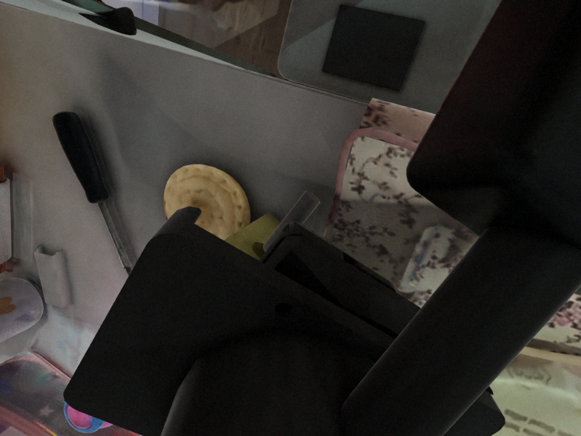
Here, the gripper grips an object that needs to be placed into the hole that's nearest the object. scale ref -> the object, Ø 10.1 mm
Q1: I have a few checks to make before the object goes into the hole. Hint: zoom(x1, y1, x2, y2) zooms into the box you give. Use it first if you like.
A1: zoom(220, 200, 320, 300)
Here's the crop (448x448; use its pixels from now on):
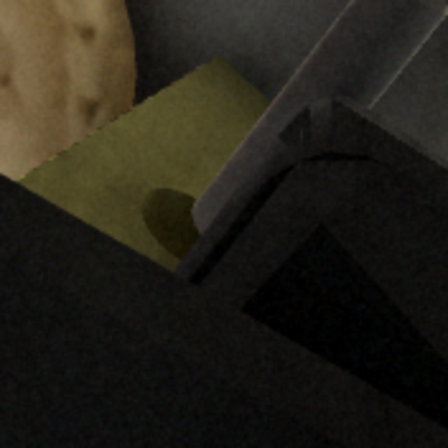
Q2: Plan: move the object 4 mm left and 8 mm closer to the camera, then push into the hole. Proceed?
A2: No. That move goes the wrong way. Shift the object 4 mm left and 8 mm farther from the camera. Then guide it straight in.
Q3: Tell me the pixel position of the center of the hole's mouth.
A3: [187, 228]
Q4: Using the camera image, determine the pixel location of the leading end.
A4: [218, 235]
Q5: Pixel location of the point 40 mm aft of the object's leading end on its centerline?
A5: [394, 12]
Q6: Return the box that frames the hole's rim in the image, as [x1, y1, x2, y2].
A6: [141, 187, 233, 269]
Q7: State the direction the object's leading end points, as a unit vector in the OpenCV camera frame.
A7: [-0.57, 0.72, 0.40]
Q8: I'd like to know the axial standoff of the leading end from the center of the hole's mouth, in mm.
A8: 7 mm
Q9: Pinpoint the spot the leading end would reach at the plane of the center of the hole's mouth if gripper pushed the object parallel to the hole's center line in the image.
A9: [189, 271]
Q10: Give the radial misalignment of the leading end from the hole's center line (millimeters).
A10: 9 mm
